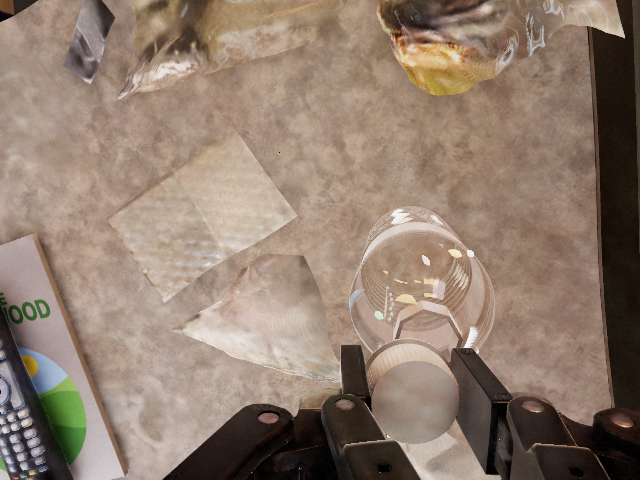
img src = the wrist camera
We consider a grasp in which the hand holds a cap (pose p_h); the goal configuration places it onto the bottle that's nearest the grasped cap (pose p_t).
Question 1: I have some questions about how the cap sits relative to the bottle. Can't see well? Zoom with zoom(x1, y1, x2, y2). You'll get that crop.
zoom(330, 260, 510, 440)
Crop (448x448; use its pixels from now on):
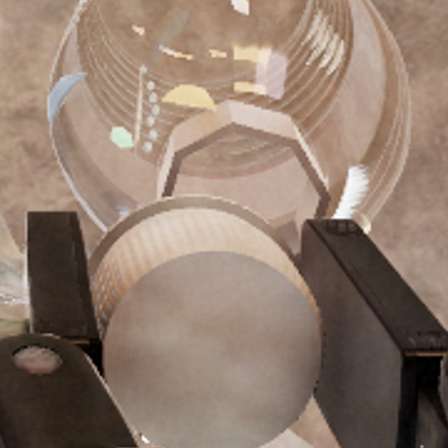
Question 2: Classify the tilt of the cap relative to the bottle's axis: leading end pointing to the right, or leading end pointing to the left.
left
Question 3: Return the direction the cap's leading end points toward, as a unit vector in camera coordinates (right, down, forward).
[0.00, -0.12, 0.99]
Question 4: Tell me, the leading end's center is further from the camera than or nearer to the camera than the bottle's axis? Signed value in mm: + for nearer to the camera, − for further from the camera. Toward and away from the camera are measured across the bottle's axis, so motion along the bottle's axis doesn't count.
-8.1
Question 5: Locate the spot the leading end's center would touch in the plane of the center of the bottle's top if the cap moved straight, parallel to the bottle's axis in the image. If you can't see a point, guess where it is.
(188, 261)
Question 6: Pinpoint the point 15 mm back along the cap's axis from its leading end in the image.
(211, 353)
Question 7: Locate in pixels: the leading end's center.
(190, 303)
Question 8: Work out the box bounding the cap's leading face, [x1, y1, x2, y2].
[77, 194, 303, 410]
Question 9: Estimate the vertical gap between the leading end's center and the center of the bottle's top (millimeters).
13.6 mm
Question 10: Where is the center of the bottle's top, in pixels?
(243, 204)
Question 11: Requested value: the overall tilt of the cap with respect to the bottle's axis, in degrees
9°
